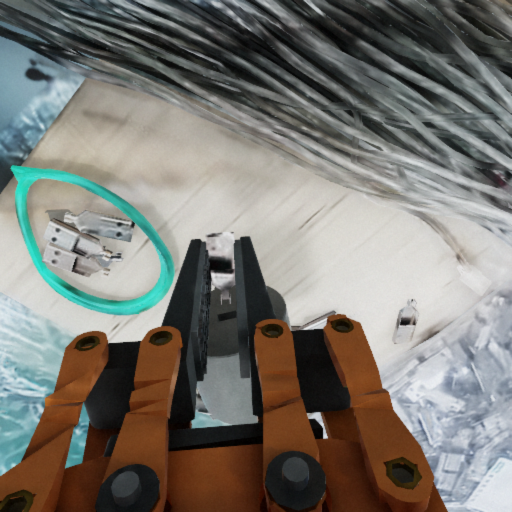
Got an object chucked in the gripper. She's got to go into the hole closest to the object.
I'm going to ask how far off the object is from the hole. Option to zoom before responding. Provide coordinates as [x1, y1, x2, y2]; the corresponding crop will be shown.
[160, 230, 290, 360]
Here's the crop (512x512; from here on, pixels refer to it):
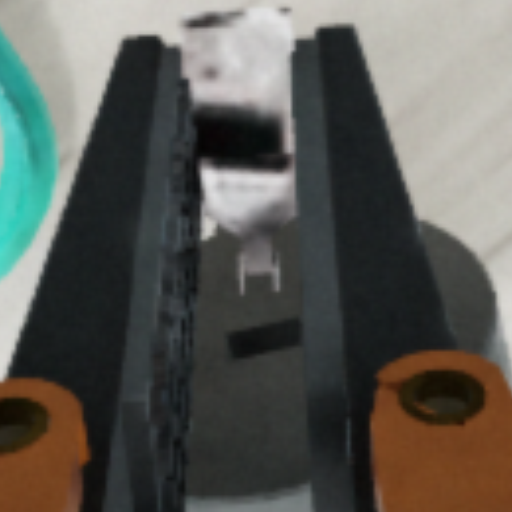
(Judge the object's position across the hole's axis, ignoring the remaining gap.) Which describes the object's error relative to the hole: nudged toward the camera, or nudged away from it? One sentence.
It's nudged toward the camera.
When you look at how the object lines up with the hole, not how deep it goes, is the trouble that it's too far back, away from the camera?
No
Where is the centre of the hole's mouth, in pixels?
(276, 336)
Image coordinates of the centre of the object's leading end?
(259, 282)
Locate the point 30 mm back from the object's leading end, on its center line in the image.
(239, 59)
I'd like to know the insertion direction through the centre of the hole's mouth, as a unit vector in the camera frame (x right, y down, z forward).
[0.22, 0.85, 0.49]
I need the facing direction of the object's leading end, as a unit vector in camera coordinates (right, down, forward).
[0.04, 0.87, 0.49]
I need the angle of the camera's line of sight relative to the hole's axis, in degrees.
54°
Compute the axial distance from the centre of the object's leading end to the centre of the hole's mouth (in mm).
10 mm
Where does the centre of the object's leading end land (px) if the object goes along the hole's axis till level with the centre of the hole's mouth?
(280, 345)
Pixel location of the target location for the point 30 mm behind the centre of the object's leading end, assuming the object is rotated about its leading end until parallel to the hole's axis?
(189, 66)
